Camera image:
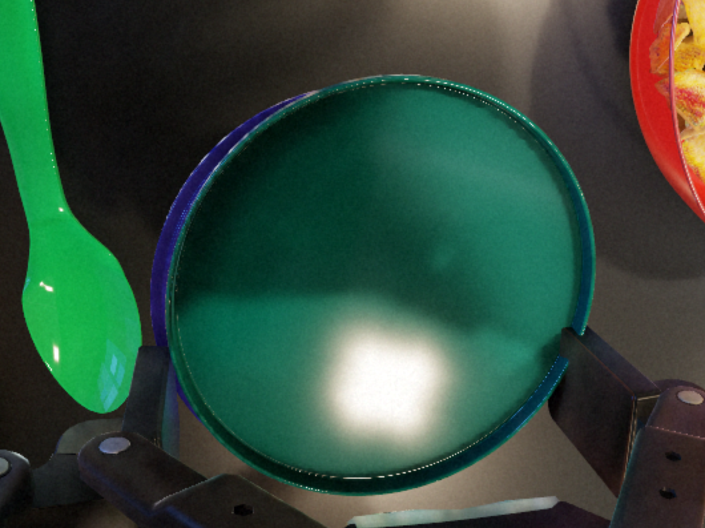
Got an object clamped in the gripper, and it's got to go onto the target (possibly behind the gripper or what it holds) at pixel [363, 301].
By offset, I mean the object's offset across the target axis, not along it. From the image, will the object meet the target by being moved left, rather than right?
Yes

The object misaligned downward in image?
No
